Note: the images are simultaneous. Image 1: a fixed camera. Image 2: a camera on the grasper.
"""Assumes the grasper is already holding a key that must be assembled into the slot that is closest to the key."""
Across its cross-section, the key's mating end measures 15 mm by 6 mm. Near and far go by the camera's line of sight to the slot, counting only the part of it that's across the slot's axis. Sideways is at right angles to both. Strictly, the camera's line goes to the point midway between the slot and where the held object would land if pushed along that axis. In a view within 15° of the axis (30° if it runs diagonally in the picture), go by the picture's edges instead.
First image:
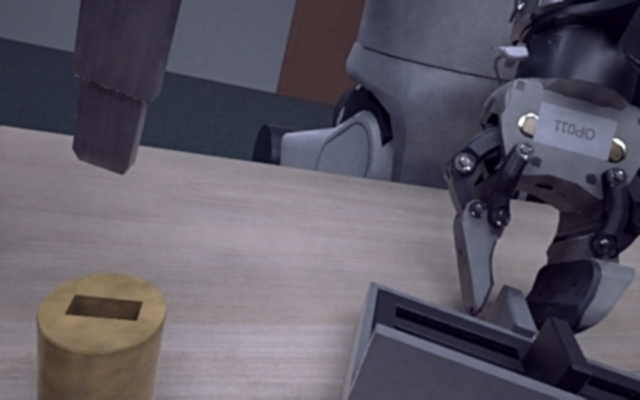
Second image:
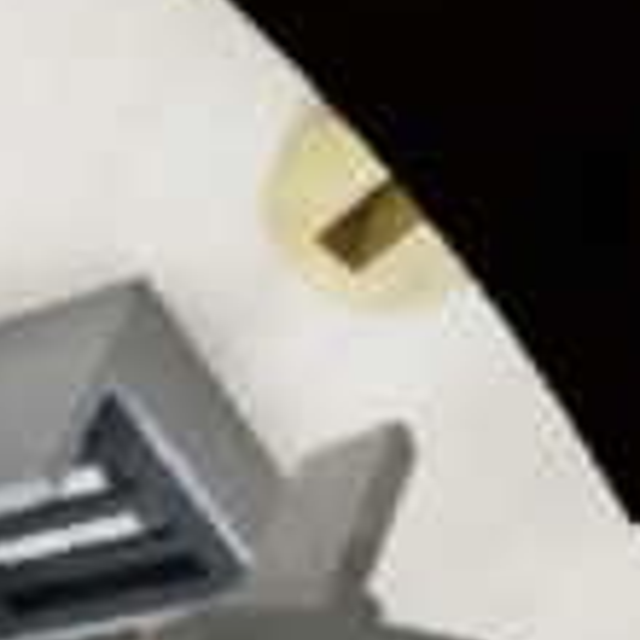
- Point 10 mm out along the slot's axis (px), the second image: (368, 268)
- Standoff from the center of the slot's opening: 37.9 mm

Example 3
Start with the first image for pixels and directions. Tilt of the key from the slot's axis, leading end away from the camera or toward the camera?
Away

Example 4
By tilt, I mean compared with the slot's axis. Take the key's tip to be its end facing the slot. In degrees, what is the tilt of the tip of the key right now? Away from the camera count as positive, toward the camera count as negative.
+9°

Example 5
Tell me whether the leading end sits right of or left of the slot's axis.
Left

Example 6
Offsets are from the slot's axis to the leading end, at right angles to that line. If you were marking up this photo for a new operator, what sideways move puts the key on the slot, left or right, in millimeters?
Right, 2.6 mm
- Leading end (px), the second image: (367, 435)
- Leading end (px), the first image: (102, 166)
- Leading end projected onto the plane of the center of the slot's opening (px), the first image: (94, 302)
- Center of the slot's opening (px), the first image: (105, 307)
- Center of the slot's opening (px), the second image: (378, 220)

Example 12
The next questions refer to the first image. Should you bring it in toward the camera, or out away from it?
In toward the camera

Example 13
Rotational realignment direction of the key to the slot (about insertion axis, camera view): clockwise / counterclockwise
counterclockwise

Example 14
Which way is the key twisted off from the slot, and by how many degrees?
Clockwise, 8°
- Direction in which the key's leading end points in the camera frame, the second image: [0.31, -0.59, 0.75]
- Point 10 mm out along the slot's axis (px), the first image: (107, 275)
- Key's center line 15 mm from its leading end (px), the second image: (314, 556)
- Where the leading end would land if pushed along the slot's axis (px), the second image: (405, 215)
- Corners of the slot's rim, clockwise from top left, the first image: (74, 294), (143, 301), (137, 321), (64, 314)

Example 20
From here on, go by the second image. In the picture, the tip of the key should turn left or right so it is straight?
left
